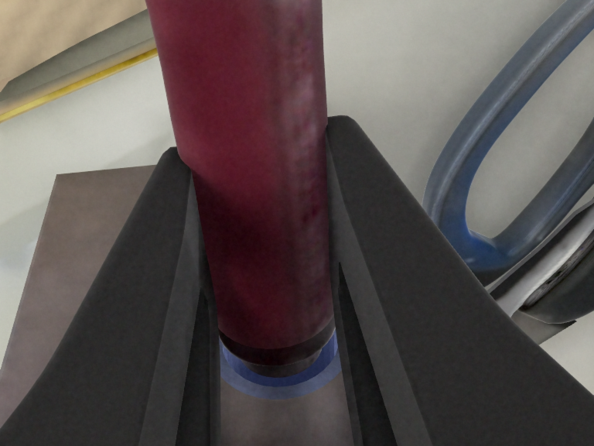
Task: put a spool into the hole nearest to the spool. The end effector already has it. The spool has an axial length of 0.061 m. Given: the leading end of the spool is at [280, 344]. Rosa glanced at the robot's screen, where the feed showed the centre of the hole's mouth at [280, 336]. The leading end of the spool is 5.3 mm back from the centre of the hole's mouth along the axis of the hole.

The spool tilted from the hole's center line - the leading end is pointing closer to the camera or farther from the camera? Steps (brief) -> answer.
If it were straight, the spool would be seen about 37° from end-on
It's seen about 41° from end-on
Its tail end leans 41 - 37 = 4° farther from the camera, so its leading end points closer to the camera
Final answer: closer

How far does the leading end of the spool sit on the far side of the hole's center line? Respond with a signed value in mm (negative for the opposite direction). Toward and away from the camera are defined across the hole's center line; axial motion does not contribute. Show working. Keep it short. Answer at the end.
Leading end at [280, 344], hole at [280, 336]
Gap along the axis ≈ 5.3 mm
Pushed straight in, it lands at [282, 366]
Its miss has a component of 30.5 px closer to the camera
Scale that way ≈ 5.61 px/mm
Offset = 30.5 / 5.61 = 5.4 mm
Final answer: -5.4
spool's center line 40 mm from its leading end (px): [246, 80]
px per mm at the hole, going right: 6.7
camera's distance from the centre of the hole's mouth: 10.1 cm
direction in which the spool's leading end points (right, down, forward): [0.07, 0.77, 0.63]
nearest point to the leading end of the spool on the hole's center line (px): [278, 313]
